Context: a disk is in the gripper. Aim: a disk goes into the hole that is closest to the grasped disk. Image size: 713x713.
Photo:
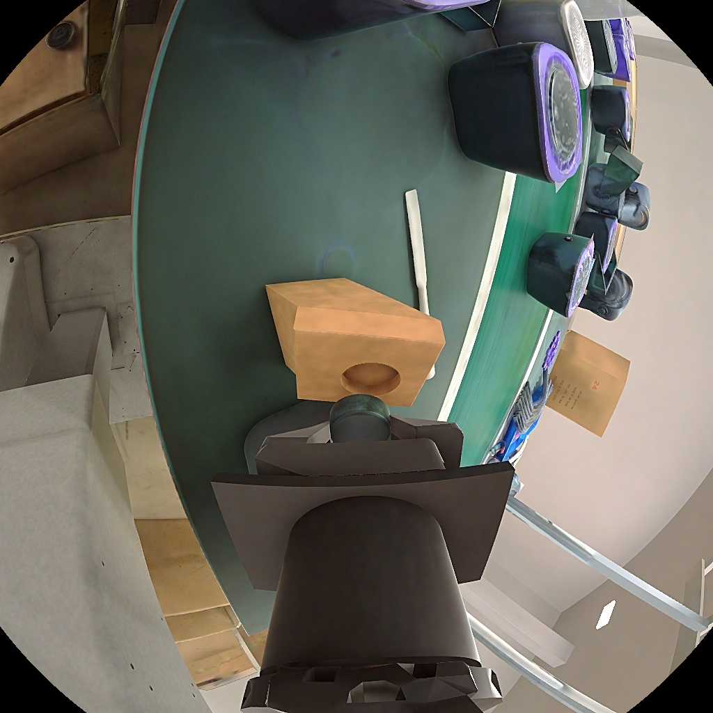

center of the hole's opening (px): [370, 380]
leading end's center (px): [359, 415]
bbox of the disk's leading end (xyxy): [330, 393, 389, 434]
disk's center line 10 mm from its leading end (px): [360, 427]
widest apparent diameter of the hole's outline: 60 px
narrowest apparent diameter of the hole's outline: 33 px
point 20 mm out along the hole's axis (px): [371, 407]
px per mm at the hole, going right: 1.5
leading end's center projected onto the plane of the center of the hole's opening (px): [360, 385]

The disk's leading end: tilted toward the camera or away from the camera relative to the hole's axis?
away

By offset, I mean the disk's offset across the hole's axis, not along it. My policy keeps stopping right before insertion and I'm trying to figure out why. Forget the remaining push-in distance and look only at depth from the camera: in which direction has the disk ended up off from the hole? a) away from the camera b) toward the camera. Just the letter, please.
a

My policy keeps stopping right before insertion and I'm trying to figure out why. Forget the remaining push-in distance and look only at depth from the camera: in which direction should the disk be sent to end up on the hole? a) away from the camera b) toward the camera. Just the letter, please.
b
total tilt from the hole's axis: 17°
